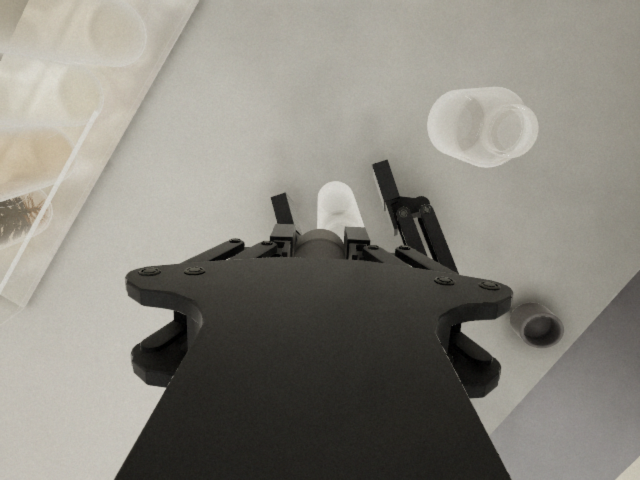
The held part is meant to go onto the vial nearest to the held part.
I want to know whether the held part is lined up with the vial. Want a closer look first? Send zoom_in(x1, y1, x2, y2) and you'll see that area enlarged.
zoom_in(270, 200, 410, 340)
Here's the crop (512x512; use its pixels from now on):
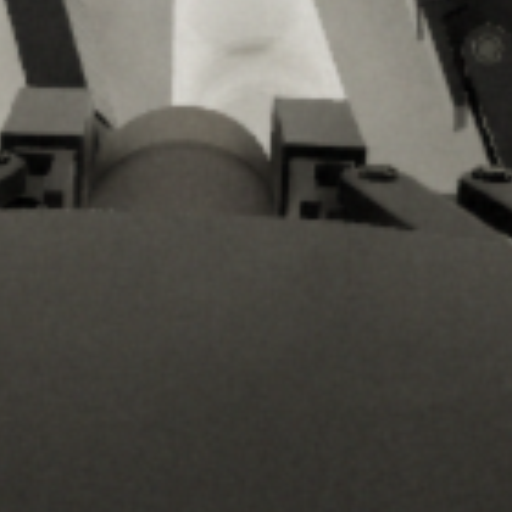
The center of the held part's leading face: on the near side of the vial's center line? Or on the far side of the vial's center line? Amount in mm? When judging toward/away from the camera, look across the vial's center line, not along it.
2.5 mm to the far side
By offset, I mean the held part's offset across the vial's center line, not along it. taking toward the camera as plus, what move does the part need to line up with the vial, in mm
+2.5 mm
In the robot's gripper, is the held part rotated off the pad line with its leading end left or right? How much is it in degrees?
0 degrees
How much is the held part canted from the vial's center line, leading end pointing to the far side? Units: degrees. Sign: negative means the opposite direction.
-3
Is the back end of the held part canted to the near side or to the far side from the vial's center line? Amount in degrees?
3 degrees to the far side
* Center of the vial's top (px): (265, 156)
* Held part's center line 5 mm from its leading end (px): (181, 209)
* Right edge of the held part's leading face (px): (276, 184)
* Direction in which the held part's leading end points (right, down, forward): [0.00, -0.36, 0.93]
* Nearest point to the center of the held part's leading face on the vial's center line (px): (266, 163)
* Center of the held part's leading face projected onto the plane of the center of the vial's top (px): (181, 183)
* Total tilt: 3 degrees
